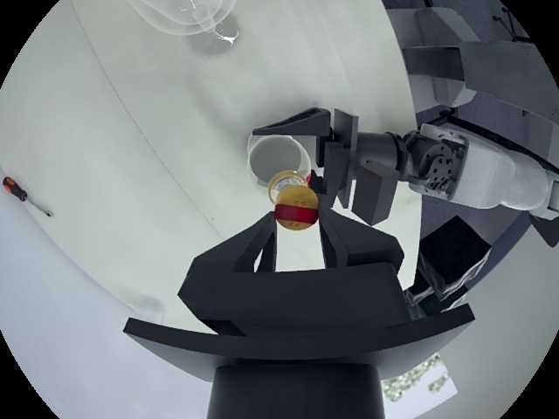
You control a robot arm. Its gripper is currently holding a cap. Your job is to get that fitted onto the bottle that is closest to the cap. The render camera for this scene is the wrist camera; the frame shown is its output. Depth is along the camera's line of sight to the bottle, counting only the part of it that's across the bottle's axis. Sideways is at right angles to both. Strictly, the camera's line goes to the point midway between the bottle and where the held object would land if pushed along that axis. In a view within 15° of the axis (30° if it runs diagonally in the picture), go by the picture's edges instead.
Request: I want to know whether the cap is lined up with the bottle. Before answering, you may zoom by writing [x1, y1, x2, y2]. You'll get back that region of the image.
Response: [250, 160, 350, 260]
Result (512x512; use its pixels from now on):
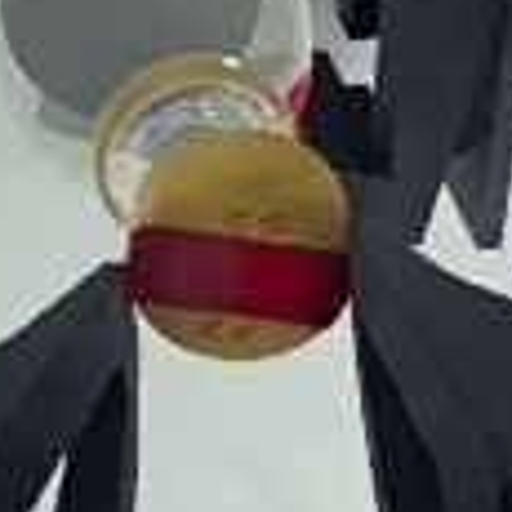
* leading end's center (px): (239, 223)
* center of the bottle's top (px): (215, 207)
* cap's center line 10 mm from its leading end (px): (240, 265)
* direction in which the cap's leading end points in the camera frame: [0.06, -0.56, 0.82]
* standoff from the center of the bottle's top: 5.5 mm
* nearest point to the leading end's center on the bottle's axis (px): (224, 228)
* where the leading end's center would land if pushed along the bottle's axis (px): (230, 203)
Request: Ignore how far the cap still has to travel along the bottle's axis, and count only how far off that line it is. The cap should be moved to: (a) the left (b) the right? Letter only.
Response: a
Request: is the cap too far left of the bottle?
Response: no
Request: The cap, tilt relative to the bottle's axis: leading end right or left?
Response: right
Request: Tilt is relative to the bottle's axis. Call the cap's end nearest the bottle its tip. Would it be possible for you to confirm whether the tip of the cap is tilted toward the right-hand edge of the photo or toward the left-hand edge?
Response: It is tilted toward the right-hand edge.
